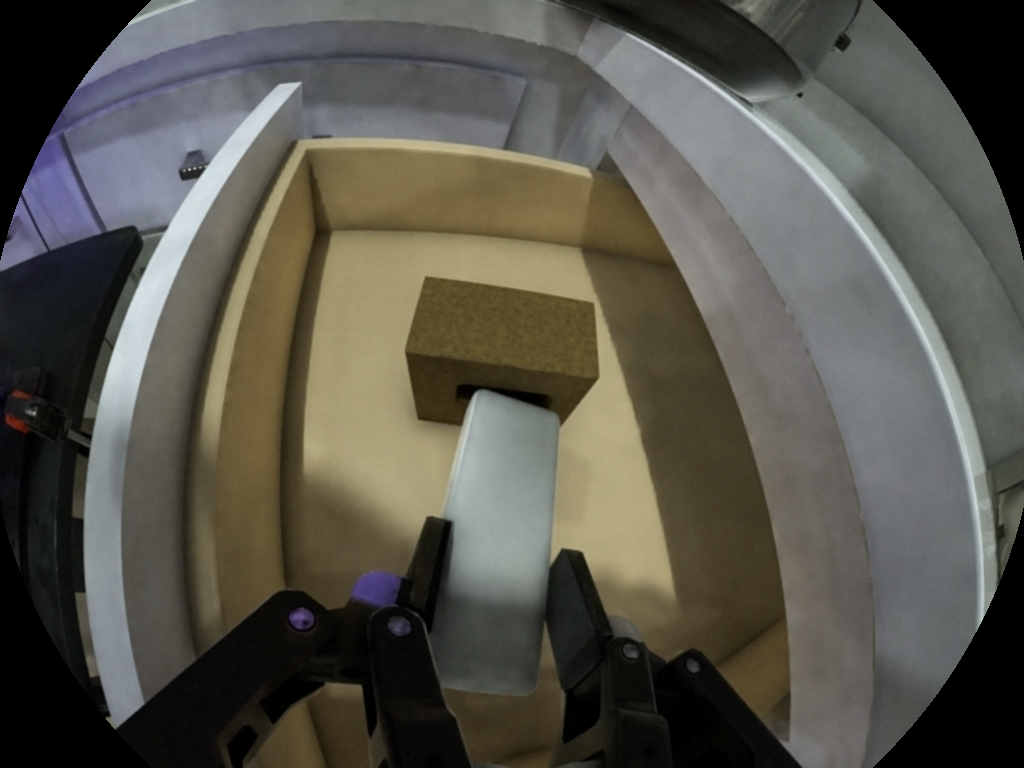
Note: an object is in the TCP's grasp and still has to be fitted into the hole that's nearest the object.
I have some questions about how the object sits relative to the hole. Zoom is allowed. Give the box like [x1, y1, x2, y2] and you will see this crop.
[280, 290, 690, 700]
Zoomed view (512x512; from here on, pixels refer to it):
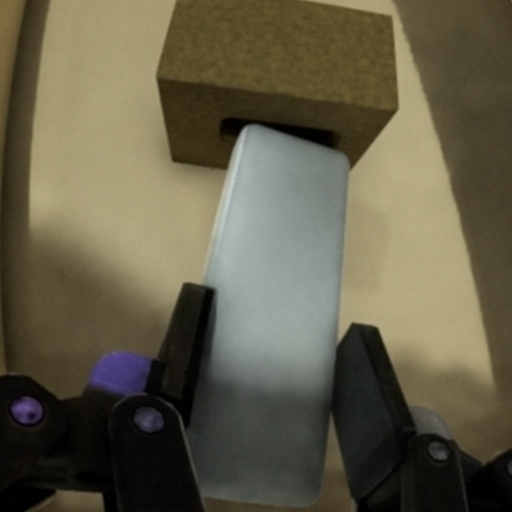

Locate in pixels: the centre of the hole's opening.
x=278, y=138

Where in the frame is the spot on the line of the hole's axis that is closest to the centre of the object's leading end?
x=278, y=148

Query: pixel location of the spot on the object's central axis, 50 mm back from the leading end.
x=272, y=279

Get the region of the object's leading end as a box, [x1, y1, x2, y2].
[239, 121, 345, 173]

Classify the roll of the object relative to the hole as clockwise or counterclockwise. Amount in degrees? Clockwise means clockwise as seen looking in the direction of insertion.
clockwise, 9.1°

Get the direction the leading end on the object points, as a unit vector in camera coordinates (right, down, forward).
[0.12, -0.73, 0.67]

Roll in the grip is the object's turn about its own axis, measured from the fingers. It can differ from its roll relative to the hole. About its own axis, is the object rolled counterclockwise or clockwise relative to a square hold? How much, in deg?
counterclockwise, 0.3°

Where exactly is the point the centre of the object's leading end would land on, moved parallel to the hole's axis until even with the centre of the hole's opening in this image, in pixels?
x=292, y=139

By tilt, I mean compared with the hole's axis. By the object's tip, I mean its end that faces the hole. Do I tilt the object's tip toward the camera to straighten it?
Yes.

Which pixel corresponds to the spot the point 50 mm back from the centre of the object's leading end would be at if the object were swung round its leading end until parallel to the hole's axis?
x=282, y=289

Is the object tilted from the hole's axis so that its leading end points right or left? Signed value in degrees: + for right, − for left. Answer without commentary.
3.9

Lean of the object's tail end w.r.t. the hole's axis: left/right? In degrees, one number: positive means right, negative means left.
-3.9

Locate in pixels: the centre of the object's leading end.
x=292, y=148
